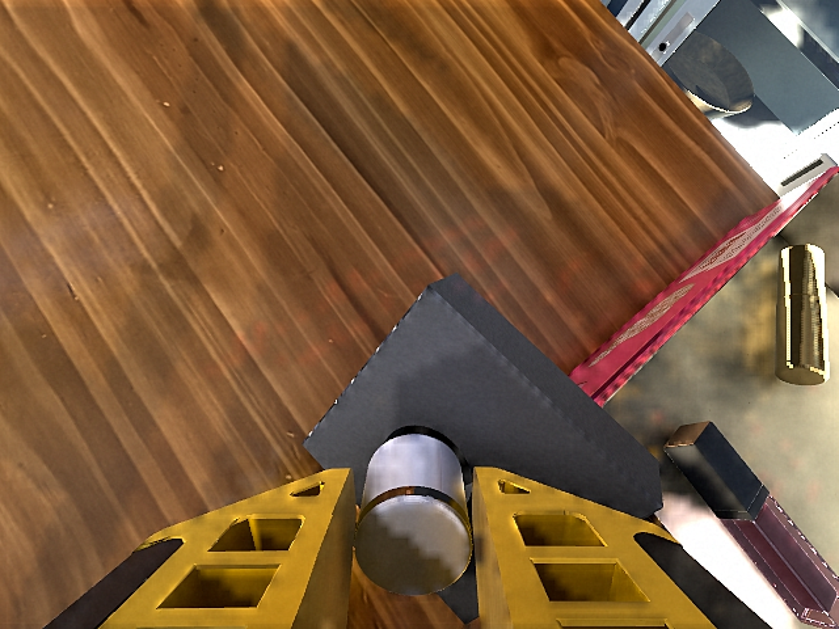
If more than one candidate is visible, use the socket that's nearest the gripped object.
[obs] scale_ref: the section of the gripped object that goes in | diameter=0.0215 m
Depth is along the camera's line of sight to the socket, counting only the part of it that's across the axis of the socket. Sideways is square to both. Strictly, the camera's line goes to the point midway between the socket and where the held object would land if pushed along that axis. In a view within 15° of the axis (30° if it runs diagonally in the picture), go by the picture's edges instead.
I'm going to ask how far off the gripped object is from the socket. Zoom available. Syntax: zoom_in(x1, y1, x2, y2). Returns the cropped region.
zoom_in(250, 290, 510, 550)
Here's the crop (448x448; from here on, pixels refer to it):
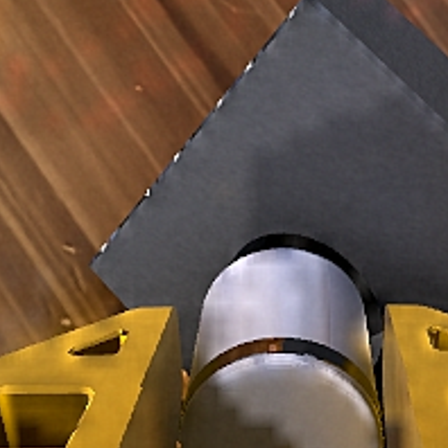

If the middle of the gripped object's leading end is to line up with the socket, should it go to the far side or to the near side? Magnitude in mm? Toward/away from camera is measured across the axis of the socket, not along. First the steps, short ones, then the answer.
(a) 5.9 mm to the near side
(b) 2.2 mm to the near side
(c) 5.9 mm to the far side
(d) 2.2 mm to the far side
Leading end at (283, 316), socket at (300, 312)
Gap along the axis ≈ 9.5 mm
Pushed straight in, it lands at (311, 280)
Its miss has a component of 31.8 px to the near side
Scale that way ≈ 5.37 px/mm
Offset = 31.8 / 5.37 = 5.9 mm
Answer: c

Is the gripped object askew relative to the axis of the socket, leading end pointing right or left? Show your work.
Leading end at (283, 316)
20 mm back along its center line: (281, 433)
If it were straight, that would be at (204, 417)
The difference has a component of 70.8 px right
At about 9.53 px/mm, that's 70.8 / 9.53 = 7.4 mm
Its tail end leans asin(7.4 / 20) = 22° that way, so its leading end points left
Answer: Left

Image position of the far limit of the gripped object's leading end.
(245, 376)

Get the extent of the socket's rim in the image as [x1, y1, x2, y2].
[225, 232, 382, 389]

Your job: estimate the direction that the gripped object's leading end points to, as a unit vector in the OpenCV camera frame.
[0.00, -0.28, 0.96]

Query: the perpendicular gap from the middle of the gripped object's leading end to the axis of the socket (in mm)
6.1 mm
